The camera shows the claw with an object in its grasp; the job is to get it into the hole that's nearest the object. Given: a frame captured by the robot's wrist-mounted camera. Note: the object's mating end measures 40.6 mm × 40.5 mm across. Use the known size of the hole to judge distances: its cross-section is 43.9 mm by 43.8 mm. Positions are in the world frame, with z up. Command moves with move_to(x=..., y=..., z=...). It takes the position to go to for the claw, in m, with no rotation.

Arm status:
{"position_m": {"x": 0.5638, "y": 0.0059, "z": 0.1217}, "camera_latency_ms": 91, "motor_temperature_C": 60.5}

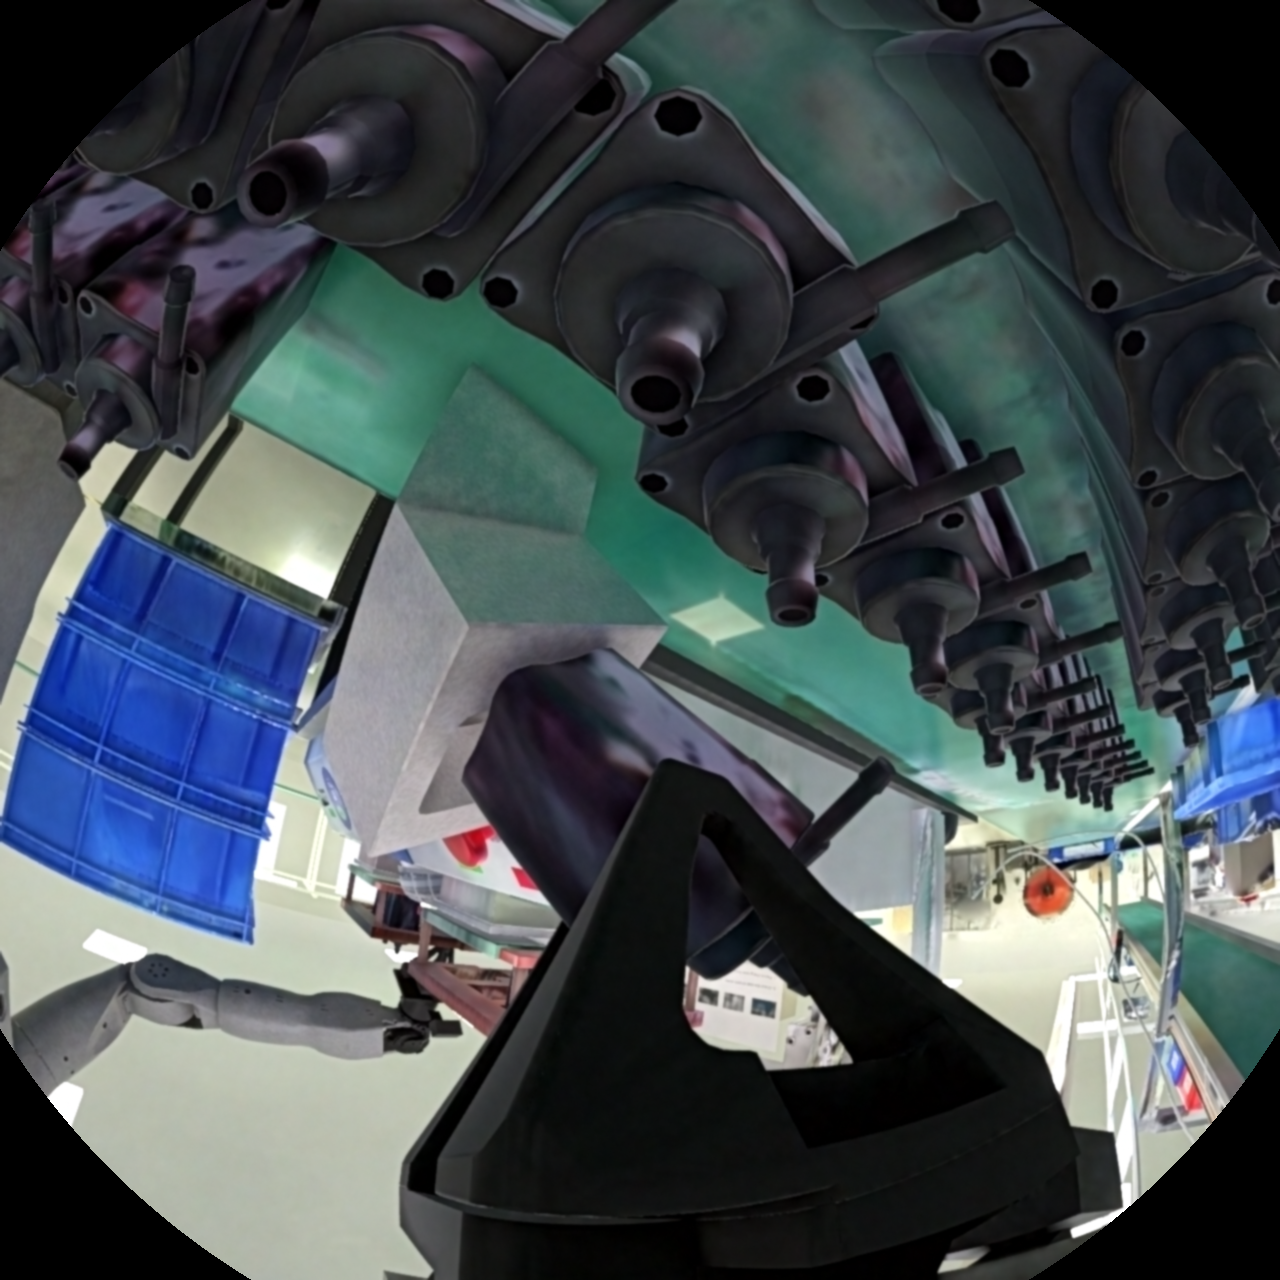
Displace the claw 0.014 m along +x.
move_to(x=0.5778, y=0.0059, z=0.1217)
